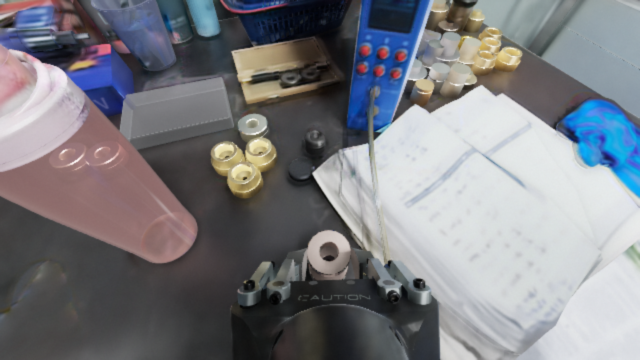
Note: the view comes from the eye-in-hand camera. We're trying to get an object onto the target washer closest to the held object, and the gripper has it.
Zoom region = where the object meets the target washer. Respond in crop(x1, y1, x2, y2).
crop(260, 220, 360, 320)
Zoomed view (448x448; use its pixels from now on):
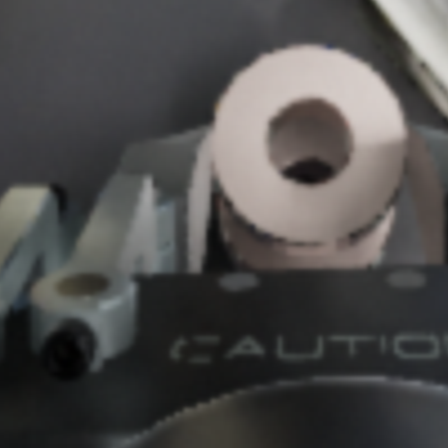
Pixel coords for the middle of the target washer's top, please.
(306, 196)
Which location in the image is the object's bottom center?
(308, 155)
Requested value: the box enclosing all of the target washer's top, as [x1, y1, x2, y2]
[217, 109, 396, 292]
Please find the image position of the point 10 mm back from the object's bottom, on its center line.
(308, 144)
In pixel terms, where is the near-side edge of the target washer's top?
(295, 292)
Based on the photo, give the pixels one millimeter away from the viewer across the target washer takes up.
4.6
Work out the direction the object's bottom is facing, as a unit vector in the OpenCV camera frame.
[0.02, 0.49, 0.87]
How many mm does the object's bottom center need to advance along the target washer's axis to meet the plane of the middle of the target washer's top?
Can't tell exactly at this size: roughly 14 to 41 mm. A closer look would help.
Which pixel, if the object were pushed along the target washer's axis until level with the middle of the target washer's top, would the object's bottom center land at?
(305, 182)
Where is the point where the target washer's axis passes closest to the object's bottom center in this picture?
(309, 170)
